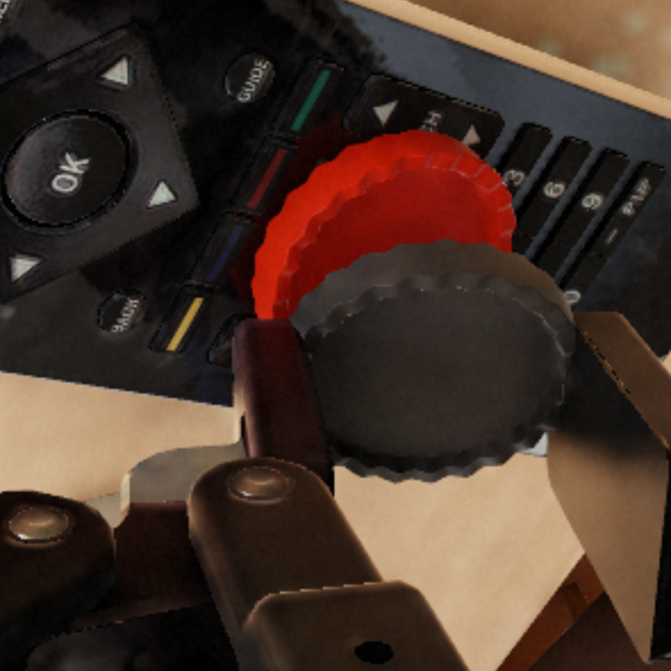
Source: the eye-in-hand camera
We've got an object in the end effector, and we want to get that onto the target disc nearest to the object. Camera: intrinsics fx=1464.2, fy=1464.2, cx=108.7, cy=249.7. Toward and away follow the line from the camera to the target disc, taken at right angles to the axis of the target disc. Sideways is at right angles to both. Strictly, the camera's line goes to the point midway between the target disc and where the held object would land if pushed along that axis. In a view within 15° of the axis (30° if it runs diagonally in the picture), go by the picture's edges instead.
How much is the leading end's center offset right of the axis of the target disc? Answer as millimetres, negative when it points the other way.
-3.5
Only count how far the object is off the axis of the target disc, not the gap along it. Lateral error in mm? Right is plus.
-3.5 mm
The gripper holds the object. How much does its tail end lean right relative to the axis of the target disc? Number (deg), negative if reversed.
-21
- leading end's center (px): [423, 346]
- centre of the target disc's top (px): [398, 274]
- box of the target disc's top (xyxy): [274, 154, 517, 384]
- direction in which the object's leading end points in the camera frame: [0.01, -0.65, 0.76]
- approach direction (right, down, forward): [-0.37, -0.55, 0.75]
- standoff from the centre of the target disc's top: 11.5 mm
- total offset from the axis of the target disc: 3.6 mm
